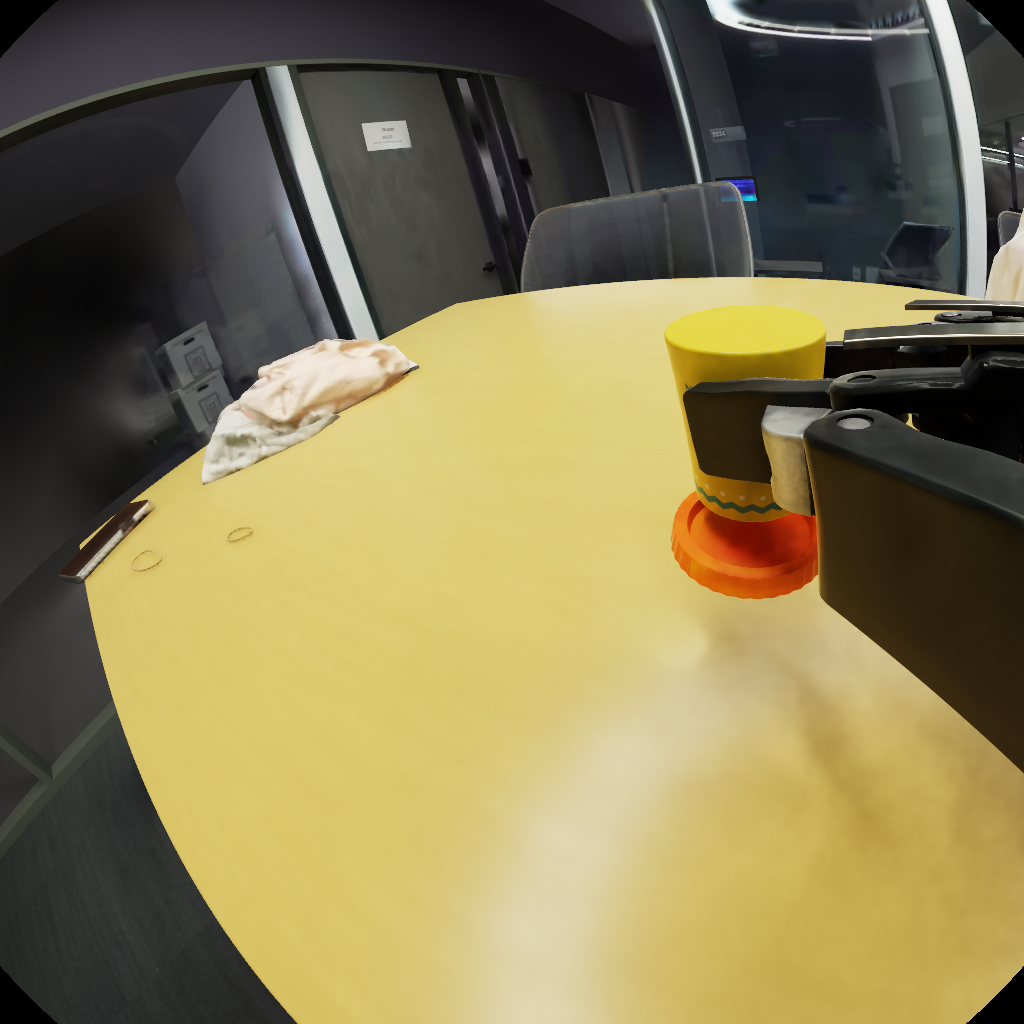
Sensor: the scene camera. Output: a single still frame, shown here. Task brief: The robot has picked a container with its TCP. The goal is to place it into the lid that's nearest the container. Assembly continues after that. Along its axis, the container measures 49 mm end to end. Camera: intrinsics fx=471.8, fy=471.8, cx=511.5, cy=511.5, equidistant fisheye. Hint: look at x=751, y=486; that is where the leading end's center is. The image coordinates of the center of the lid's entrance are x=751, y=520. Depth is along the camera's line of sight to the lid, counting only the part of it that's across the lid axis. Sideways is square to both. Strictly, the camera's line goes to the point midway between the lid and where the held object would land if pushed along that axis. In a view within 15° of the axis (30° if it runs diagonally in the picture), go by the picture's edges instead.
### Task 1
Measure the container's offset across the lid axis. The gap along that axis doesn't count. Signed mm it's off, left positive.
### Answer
0.6 mm
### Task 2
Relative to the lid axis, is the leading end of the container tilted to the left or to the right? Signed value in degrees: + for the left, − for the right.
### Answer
-1
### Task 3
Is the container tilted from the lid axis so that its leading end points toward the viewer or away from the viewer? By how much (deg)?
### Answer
Away, 1°
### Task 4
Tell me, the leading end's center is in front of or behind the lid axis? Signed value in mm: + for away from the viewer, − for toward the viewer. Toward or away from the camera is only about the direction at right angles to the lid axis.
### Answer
7.0
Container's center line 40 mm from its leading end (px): x=747, y=358
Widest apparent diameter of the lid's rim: 127 px
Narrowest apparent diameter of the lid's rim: 83 px
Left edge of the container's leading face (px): x=695, y=484
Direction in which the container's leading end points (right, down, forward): [0.28, 0.79, 0.55]
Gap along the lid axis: 7.6 mm
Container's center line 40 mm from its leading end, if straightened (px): x=750, y=357
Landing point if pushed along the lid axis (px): x=750, y=506
